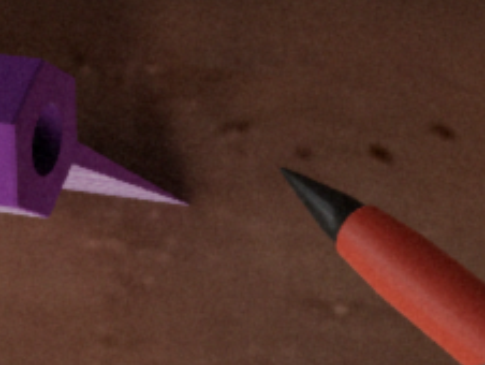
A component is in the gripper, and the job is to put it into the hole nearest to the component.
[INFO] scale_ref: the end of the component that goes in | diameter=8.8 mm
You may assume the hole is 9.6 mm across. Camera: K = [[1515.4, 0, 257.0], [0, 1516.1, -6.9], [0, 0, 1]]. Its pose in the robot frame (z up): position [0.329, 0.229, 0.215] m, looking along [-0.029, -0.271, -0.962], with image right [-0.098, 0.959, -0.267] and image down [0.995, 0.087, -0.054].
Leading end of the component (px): (281, 168)
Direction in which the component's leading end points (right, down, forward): [-0.66, -0.47, 0.59]
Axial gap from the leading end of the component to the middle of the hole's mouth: 31.7 mm
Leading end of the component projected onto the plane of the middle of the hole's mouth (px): (52, 140)
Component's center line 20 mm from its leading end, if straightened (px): (436, 187)

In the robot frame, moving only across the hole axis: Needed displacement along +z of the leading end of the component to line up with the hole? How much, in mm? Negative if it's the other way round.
1.5

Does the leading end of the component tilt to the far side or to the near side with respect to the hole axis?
Far side

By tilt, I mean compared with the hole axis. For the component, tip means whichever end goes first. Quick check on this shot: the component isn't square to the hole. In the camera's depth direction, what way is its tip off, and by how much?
Away from the camera, 21.4°

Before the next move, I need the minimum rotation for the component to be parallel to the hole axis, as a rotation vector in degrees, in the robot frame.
[-22, 0, 25]

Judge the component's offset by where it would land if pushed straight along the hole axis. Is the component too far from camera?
Yes

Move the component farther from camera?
No

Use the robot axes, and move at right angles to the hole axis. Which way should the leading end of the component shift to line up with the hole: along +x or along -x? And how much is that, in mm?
-x, 0.2 mm

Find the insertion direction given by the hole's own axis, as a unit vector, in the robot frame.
[0.00, -1.00, 0.00]

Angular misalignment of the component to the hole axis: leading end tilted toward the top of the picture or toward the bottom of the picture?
Up
